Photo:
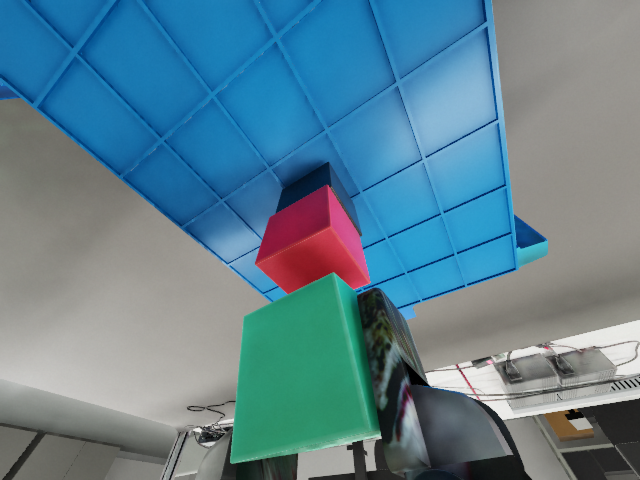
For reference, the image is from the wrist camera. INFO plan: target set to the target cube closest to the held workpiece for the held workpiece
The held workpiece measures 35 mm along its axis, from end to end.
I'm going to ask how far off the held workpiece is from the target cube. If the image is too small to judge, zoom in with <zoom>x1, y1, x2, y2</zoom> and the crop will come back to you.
<zoom>120, 130, 470, 480</zoom>
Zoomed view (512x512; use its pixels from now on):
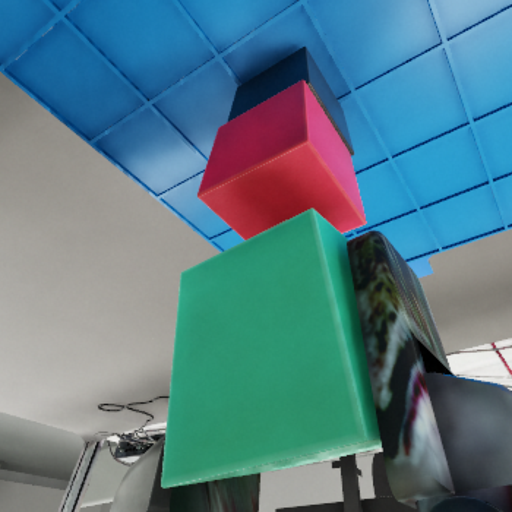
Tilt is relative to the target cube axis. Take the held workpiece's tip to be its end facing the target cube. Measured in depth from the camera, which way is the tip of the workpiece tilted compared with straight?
Toward the camera
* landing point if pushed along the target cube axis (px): (286, 216)
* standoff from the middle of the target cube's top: 16.9 mm
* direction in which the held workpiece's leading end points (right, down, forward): [-0.15, -0.71, 0.69]
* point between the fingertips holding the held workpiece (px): (293, 286)
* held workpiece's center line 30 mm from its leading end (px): (308, 422)
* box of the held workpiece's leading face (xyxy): [179, 206, 377, 308]
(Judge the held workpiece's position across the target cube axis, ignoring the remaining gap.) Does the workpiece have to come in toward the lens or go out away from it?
in
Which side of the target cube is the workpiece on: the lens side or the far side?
the far side
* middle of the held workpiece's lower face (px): (286, 267)
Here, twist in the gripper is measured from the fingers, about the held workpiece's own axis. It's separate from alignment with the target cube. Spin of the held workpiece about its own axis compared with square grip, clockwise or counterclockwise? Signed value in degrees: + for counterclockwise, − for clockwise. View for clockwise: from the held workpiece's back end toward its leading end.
-1
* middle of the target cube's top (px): (285, 211)
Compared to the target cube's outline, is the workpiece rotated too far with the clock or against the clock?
against
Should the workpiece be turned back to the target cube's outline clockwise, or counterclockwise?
clockwise
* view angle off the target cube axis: 46 degrees
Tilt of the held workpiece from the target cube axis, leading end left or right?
left
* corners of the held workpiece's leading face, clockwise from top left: (179, 271), (312, 206), (377, 264), (269, 308)
